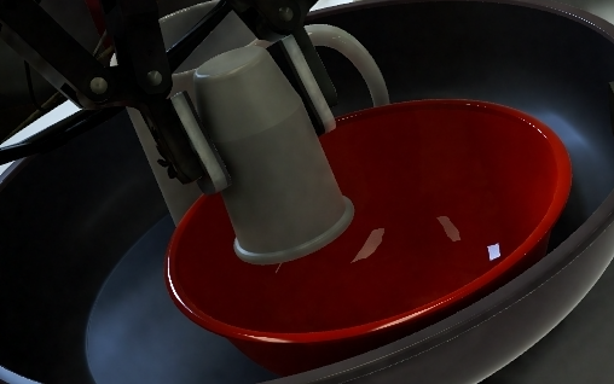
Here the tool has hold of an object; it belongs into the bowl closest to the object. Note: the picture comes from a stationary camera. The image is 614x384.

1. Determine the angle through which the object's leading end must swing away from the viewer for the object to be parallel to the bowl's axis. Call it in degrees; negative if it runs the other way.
7
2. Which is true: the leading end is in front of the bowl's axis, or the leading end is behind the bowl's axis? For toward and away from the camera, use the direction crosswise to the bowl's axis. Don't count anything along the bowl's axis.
In front
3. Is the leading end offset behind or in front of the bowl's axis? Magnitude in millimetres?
20.0 mm in front
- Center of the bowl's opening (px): (363, 203)
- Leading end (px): (296, 232)
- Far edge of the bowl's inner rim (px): (330, 122)
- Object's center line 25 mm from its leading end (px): (273, 174)
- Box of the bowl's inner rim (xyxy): [174, 102, 558, 331]
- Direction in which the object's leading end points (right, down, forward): [0.31, 0.88, 0.37]
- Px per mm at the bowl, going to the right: 2.6
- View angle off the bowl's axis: 60°
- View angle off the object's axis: 66°
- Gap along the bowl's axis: 9.3 mm
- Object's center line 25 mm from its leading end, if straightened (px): (275, 176)
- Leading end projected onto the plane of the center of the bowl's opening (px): (303, 253)
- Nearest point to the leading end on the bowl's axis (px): (356, 184)
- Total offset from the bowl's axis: 34.0 mm
